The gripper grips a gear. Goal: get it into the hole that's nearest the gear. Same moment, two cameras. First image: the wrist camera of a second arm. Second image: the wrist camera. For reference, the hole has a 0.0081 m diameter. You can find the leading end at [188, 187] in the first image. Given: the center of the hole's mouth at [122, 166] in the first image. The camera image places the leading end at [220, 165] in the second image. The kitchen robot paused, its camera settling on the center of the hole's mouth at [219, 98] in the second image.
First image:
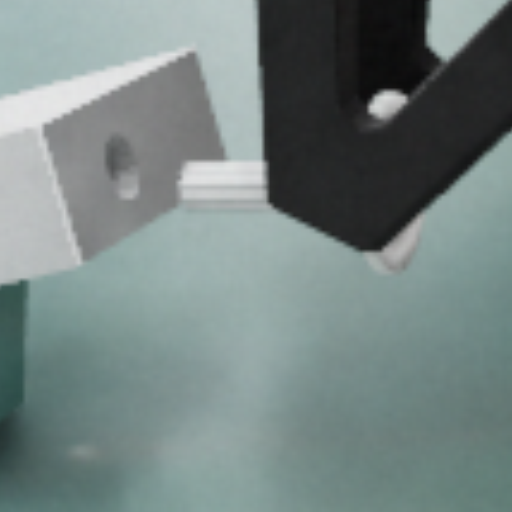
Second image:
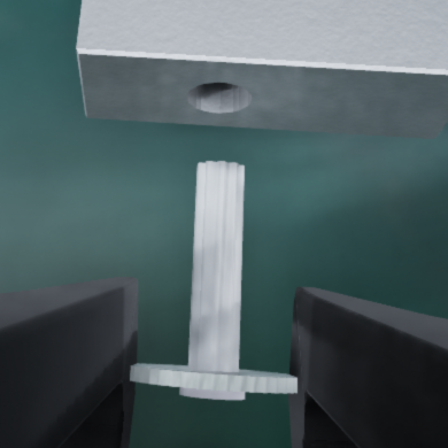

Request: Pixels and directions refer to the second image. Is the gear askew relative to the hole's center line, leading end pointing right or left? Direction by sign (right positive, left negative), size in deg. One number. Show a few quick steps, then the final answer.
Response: Leading end at [220, 165]
20 mm back along its center line: [214, 330]
If it were straight, that would be at [216, 326]
The difference has a component of 2.1 px left
At about 8.62 px/mm, that's 2.1 / 8.62 = 0.2 mm
Its back end leans asin(0.2 / 20) = 1° that way, so its leading end points right
Answer: 1
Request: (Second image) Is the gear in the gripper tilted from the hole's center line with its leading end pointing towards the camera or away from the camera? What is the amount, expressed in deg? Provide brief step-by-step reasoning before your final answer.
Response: If it were straight, the gear would be seen about 67° from end-on
It's seen about 78° from end-on
Its back end leans 78 - 67 = 11° away from the camera, so its leading end points towards the camera
Answer: Towards, 11 degrees
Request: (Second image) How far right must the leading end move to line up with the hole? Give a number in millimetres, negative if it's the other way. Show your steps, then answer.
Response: Leading end at [220, 165], hole at [219, 98]
Gap along the axis ≈ 7.2 mm
Pushed straight in, it lands at [222, 114]
Its miss has a component of 3.3 px right
Scale that way ≈ 7.87 px/mm
Offset = 3.3 / 7.87 = 0.4 mm
Answer: -0.4
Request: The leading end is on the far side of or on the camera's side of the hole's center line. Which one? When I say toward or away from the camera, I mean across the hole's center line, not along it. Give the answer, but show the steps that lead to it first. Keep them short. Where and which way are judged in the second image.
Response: The second image: leading end at [220, 165], hole at [219, 98]
The first image: leading end at [188, 187], hole at [122, 166]
Let g be the gap along the axis, d the offset away from the second image's camera, and s the offset to the right in the second image
s ≈ 0.4 mm
In the second image it looks 8.5 mm out along the axis: 0.88 g + 0.47 d = 8.5
In the first image it looks 4.3 mm across the axis (down is positive): 0.98 d - 0.19 s = 4.3
Solving: g = 7.3 mm, d = 4.5 mm
Answer: Far side
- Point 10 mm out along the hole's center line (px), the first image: [196, 148]
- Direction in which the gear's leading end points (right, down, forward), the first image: [-0.87, -0.06, 0.49]
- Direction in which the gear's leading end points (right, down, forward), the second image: [0.06, -0.96, 0.28]
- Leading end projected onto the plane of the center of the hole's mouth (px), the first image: [135, 200]
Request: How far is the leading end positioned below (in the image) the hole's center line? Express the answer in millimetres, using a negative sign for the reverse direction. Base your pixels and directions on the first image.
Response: 4.3
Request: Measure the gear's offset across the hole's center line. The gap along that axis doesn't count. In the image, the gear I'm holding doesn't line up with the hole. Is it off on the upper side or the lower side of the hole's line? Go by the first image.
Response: lower
